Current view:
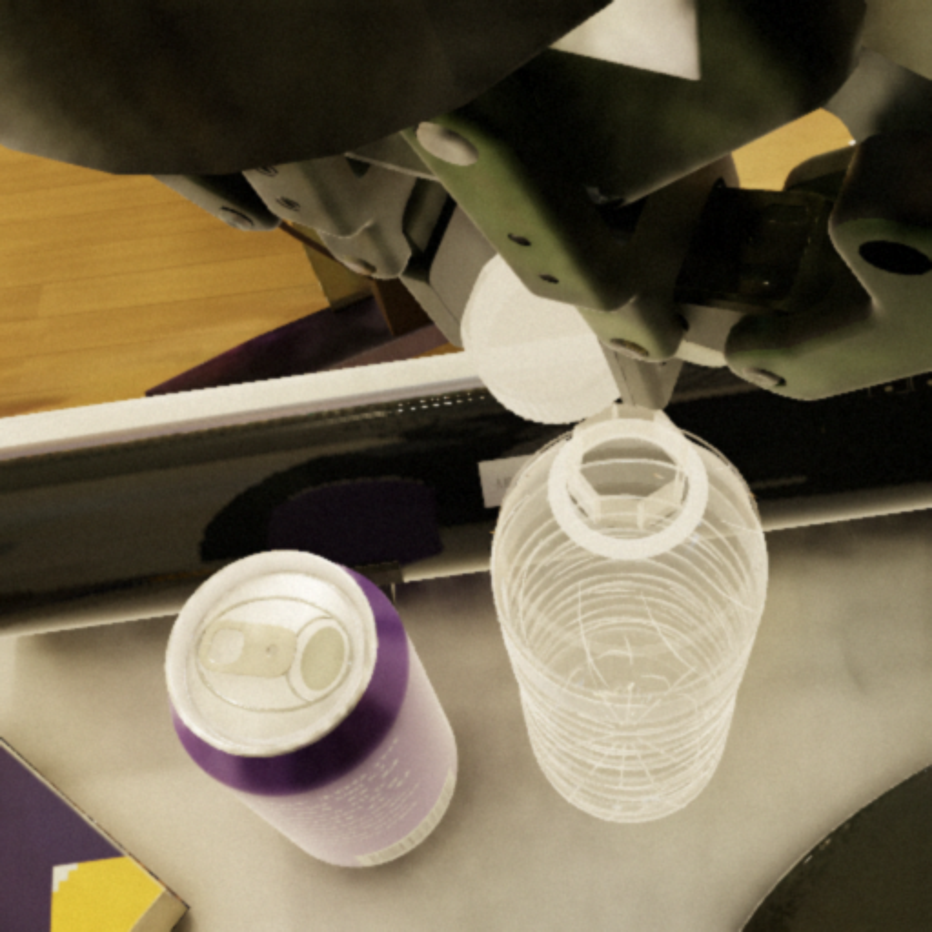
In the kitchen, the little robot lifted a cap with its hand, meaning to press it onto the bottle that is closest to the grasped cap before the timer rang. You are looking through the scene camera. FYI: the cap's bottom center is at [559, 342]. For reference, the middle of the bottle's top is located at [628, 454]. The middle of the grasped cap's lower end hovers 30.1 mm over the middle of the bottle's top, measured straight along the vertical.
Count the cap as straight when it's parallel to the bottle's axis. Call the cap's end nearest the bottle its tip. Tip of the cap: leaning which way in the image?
Right
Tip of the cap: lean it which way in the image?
Left
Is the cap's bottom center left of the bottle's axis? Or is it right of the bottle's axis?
Left
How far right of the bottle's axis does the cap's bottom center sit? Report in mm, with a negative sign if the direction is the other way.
-11.5
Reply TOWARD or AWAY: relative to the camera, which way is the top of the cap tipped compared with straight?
TOWARD
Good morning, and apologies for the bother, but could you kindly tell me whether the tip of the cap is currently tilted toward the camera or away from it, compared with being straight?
Away
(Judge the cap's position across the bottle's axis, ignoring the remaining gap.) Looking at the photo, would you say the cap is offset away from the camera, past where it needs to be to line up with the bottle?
Yes
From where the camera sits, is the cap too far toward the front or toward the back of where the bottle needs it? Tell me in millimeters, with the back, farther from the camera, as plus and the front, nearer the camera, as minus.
+5.0 mm
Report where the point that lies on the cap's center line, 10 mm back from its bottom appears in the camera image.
[548, 323]
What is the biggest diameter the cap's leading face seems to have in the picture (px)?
171 px
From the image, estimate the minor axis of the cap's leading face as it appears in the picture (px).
158 px
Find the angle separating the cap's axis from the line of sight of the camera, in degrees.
21°
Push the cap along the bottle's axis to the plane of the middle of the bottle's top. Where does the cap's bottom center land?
[567, 434]
